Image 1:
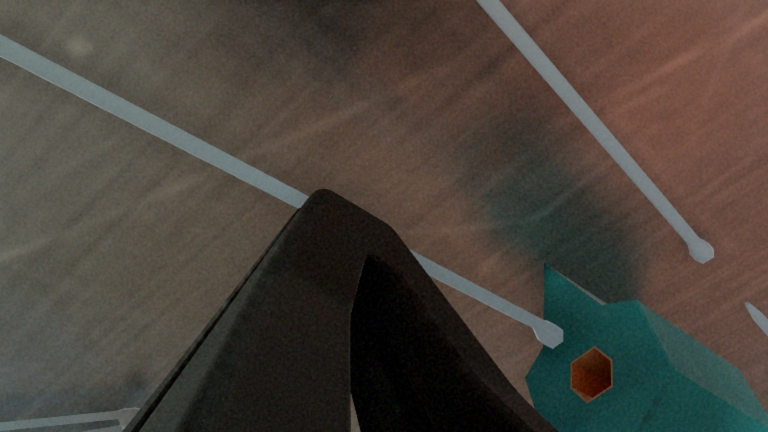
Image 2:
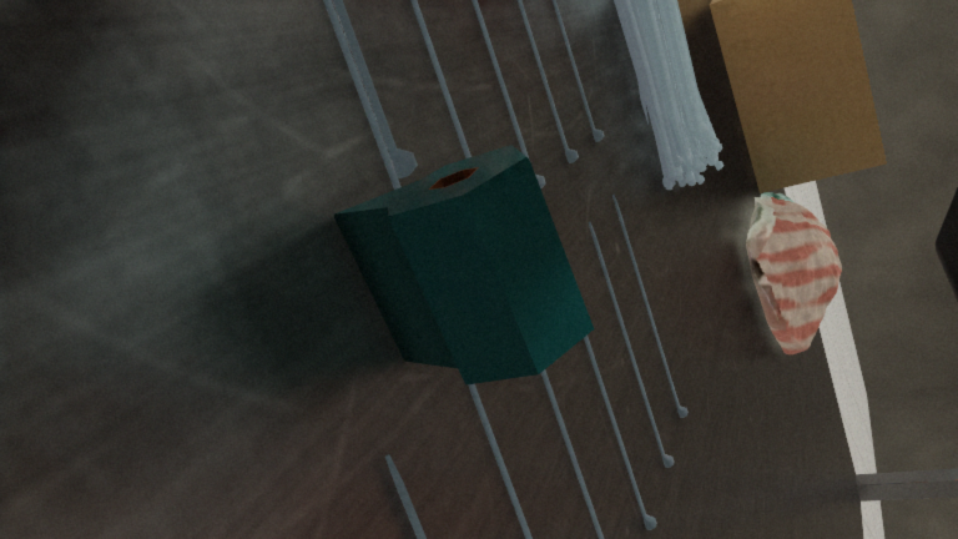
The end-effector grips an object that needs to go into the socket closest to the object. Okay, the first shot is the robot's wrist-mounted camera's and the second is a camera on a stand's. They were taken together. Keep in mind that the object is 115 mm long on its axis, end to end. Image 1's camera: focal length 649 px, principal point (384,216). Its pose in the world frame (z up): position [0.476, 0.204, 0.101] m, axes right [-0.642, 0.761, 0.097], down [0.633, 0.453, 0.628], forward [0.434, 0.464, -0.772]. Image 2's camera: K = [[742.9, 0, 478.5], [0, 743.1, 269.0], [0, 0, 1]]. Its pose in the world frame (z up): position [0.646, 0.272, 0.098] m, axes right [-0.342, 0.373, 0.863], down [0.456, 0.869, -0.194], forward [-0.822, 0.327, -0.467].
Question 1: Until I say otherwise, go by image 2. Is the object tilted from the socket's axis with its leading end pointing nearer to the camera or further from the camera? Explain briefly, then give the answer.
If it were straight, the object would be seen about 80° from end-on
It's seen about 78° from end-on
Its tail end leans 80 - 78 = 2° nearer to the camera, so its leading end points further from the camera
Answer: Further

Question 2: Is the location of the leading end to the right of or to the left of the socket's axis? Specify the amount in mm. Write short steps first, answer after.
Leading end at (408,175), socket at (453,178)
Gap along the axis ≈ 3.6 mm
Pushed straight in, it lands at (415,191)
Its miss has a component of 39.8 px to the left
Scale that way ≈ 5.13 px/mm
Offset = 39.8 / 5.13 = 7.8 mm
Answer: 7.8 mm left

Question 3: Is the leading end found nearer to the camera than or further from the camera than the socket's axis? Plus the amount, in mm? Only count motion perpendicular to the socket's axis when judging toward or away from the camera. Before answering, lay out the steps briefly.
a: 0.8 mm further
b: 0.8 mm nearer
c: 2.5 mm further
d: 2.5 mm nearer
Image 2: leading end at (408,175), socket at (453,178)
Image 1: leading end at (558,338), socket at (590,374)
Let g be the gap along the axis, d the offset away from image 2's camera, and s the offset to the right in image 2
s ≈ -7.8 mm
In image 2 it looks 4.0 mm out along the axis: 0.98 g + 0.21 d + 0.01 s = 4.0
In image 1 it looks -2.9 mm across the axis (down is positive): -1.0 d + 0.05 s = -2.9
Solving: g = 3.6 mm, d = 2.5 mm
Answer: c

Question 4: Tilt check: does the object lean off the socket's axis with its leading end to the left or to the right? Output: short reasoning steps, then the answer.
Leading end at (408,175)
30 mm back along its center line: (351,21)
If it were straight, that would be at (341,25)
The difference has a component of 10.9 px to the right
At about 5.52 px/mm, that's 10.9 / 5.52 = 2.0 mm
Its tail end leans asin(2.0 / 30) = 4° that way, so its leading end points to the left
Answer: Left

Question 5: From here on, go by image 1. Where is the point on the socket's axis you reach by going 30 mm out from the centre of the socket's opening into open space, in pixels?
(478,311)

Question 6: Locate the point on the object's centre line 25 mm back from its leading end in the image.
(470,293)

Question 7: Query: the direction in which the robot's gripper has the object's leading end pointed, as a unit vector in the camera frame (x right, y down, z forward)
[0.75, 0.41, 0.52]

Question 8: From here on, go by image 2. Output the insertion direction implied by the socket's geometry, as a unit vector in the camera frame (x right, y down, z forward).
[0.37, 0.87, 0.33]

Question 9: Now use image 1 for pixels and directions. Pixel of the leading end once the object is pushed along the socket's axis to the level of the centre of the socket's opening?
(569,345)
